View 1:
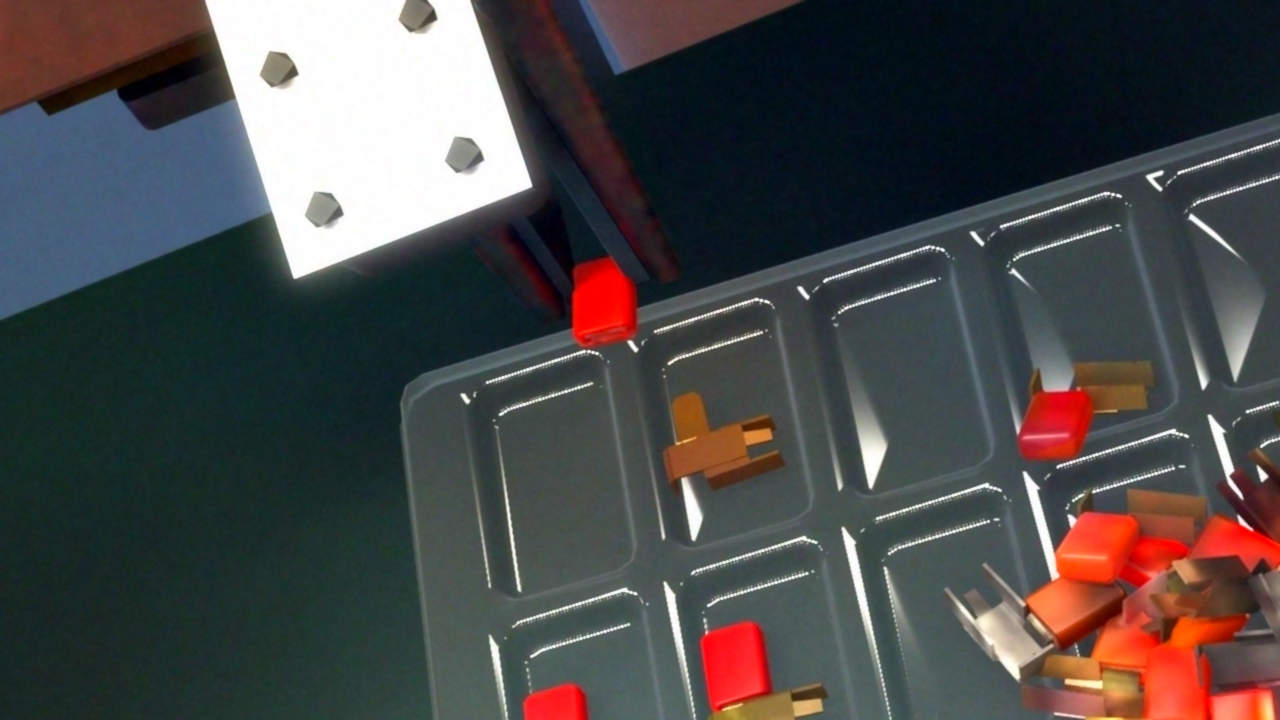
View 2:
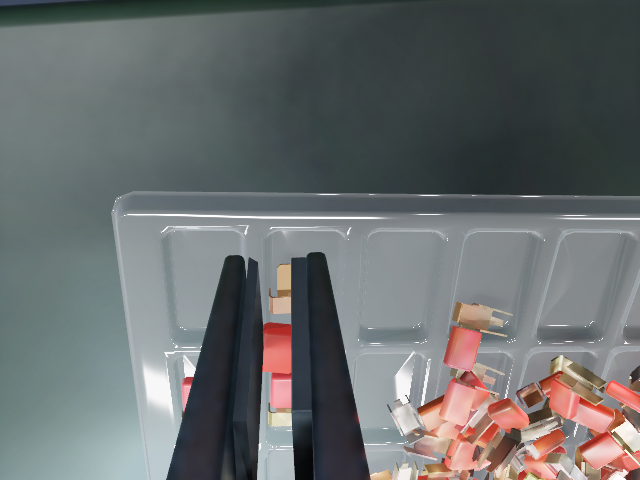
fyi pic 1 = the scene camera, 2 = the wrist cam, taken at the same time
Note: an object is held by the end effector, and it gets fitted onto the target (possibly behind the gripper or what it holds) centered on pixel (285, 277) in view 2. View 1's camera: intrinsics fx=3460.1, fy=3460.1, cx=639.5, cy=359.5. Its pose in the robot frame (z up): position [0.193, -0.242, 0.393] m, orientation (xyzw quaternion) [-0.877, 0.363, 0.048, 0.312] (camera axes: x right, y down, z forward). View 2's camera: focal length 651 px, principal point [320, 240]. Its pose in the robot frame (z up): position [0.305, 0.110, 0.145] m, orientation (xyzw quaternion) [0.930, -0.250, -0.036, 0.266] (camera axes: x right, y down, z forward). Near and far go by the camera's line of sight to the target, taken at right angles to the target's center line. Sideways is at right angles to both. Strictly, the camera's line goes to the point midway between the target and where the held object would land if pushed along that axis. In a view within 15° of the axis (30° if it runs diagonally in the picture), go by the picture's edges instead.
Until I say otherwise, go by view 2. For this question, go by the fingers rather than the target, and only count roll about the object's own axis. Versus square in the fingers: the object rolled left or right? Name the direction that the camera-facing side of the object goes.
Right

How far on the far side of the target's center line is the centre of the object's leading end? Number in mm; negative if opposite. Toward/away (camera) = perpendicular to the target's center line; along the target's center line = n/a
-2

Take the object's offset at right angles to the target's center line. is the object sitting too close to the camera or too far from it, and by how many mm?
too close to the camera, 2 mm
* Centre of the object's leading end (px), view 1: [610, 309]
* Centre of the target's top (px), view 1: [690, 417]
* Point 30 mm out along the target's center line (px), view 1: [621, 302]
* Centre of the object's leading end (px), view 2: [278, 340]
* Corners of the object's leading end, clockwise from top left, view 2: [263, 319], [299, 322], [293, 361], [257, 357]
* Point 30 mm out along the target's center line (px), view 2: [288, 354]
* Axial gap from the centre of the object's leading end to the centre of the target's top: 27 mm
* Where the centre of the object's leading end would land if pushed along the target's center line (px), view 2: [277, 272]
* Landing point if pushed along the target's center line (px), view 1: [672, 412]

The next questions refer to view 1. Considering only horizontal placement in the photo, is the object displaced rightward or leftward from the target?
It's displaced leftward.

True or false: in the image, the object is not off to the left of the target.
False

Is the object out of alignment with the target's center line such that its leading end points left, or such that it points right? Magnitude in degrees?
Right, 2°

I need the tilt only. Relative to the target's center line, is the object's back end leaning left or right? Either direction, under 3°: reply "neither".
neither

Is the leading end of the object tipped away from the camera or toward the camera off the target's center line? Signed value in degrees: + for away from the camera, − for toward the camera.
1
